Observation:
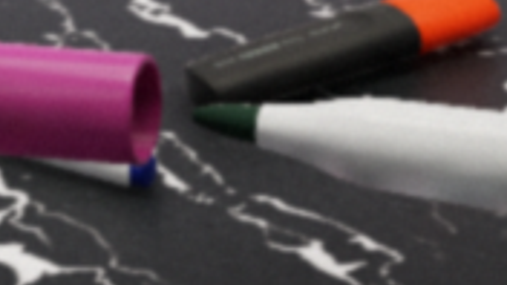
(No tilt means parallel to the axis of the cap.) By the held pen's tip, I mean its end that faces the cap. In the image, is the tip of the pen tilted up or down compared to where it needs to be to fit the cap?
up
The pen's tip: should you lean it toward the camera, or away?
toward
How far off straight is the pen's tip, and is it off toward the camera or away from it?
3.3°, away from the camera
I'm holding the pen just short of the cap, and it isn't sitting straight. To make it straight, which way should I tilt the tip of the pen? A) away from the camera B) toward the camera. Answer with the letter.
B
